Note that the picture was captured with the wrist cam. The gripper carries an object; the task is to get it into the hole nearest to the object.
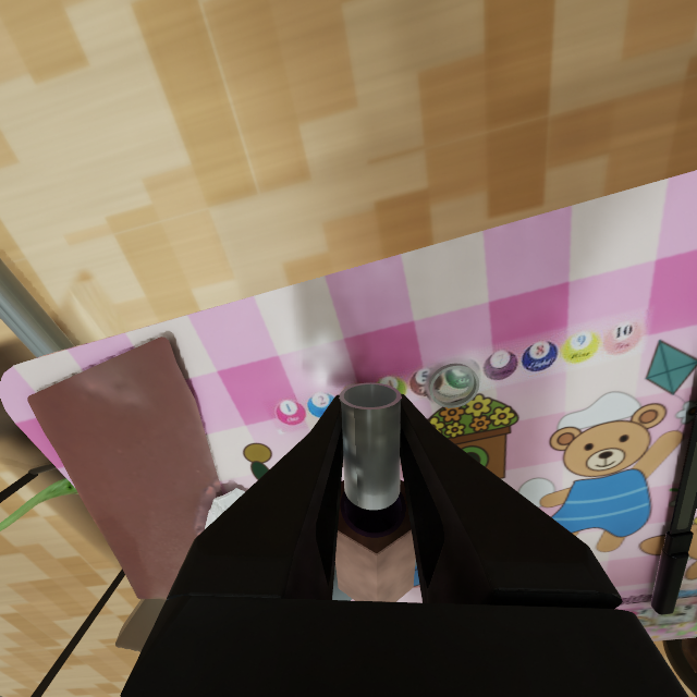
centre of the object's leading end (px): [371, 486]
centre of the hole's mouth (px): [372, 503]
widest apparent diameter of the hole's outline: 58 px
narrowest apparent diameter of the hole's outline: 53 px
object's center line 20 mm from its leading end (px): [371, 449]
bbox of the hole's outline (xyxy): [344, 478, 401, 532]
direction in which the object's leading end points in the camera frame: [0.04, 0.97, 0.26]
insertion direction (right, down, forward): [0.05, 0.92, 0.38]
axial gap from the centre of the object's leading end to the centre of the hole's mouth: 6.9 mm
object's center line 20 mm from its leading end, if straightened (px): [371, 453]
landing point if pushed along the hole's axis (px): [372, 496]
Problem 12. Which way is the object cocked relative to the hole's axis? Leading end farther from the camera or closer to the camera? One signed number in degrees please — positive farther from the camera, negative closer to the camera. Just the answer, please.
-7
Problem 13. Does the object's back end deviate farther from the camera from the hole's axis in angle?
yes
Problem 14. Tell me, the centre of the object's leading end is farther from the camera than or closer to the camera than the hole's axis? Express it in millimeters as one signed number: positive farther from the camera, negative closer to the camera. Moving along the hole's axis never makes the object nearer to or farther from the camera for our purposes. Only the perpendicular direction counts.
+3.5
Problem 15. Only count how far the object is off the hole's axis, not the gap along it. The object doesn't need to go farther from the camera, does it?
No, it doesn't.
